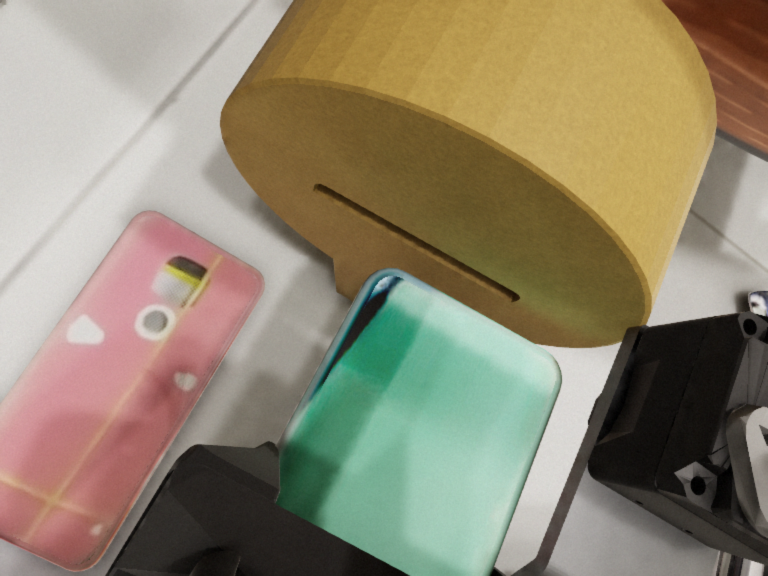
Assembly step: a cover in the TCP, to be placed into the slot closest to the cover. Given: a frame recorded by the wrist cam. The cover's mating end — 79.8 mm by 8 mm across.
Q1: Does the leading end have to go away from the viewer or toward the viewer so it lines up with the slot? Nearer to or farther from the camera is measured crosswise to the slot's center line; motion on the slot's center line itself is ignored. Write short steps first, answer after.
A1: Leading end at (473, 311), slot at (417, 244)
Gap along the axis ≈ 10.1 mm
Pushed straight in, it lands at (485, 287)
Its miss has a component of 10.0 px away from the viewer
Scale that way ≈ 0.96 px/mm
Offset = 10.0 / 0.96 = 10.4 mm
So: Toward
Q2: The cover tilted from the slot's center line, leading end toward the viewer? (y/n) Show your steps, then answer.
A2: If it were straight, the cover would be seen about 73° from end-on
It's seen about 69° from end-on
Its back end leans 73 - 69 = 4° toward the viewer, so its leading end points away from the viewer
So: No
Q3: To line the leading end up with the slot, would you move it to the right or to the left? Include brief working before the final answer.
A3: Leading end at (473, 311), slot at (417, 244)
Gap along the axis ≈ 10.1 mm
Pushed straight in, it lands at (485, 287)
Its miss has a component of 79.4 px to the right
Scale that way ≈ 2.8 px/mm
Offset = 79.4 / 2.8 = 28.4 mm
So: Left
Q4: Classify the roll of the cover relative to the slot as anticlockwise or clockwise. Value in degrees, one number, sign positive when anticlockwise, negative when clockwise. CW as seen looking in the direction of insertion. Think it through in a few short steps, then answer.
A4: Across its leading end, its midline runs from (391, 265) to (554, 356)
Matched to the slot, that would run from (391, 264) to (553, 356)
So it's rolled about 1° anticlockwise
So: 1
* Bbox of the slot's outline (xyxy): [313, 184, 520, 302]
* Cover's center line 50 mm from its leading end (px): (415, 439)
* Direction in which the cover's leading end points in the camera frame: [0.44, -0.84, 0.33]
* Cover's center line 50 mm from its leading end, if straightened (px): (413, 440)
